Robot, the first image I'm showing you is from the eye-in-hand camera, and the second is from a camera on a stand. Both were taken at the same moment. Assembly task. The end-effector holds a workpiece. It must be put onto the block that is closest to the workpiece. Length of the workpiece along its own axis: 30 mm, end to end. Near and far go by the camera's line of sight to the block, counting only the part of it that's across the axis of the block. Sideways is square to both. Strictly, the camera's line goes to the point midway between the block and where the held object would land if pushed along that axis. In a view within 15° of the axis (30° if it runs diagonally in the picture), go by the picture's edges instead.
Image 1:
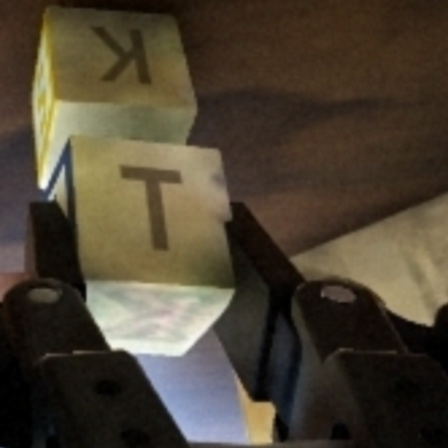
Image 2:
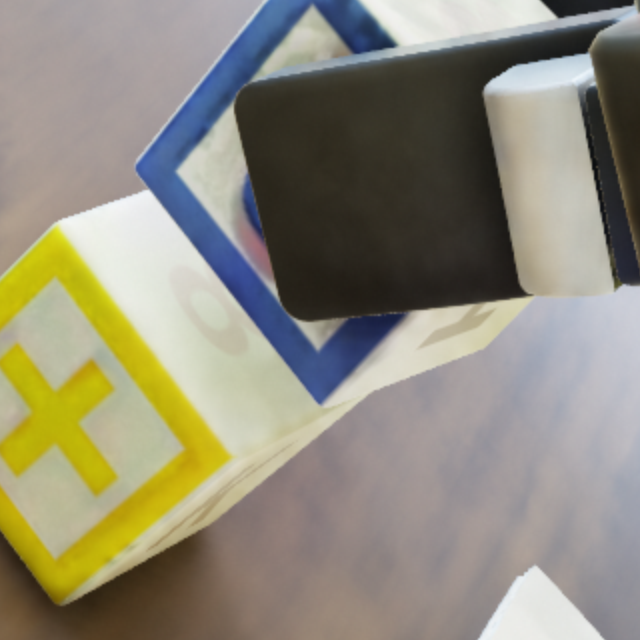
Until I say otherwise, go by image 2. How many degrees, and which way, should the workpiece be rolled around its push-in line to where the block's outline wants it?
6° counterclockwise.
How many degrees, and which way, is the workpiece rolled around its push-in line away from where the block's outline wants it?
6° clockwise.
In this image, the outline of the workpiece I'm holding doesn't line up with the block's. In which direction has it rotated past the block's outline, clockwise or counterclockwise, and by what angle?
Clockwise, 6°.
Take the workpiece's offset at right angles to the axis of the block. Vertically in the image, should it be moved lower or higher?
Higher
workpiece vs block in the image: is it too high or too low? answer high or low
low
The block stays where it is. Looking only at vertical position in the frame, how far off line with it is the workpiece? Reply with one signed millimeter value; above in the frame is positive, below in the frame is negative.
-2.5 mm
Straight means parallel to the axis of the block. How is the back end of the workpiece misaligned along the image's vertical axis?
Tilted up
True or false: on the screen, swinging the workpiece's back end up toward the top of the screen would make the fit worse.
True
